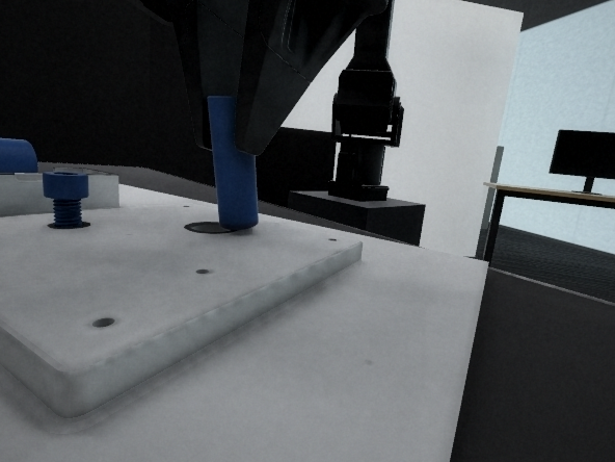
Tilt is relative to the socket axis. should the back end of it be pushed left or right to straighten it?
right

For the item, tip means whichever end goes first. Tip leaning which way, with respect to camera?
Away from the camera.

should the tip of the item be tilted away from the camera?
no

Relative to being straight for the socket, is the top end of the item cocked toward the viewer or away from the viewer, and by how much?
Toward the viewer, 7°

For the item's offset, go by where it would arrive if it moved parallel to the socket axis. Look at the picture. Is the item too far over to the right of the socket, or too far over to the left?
right

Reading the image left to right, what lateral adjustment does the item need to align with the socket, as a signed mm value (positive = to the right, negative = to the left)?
-11 mm
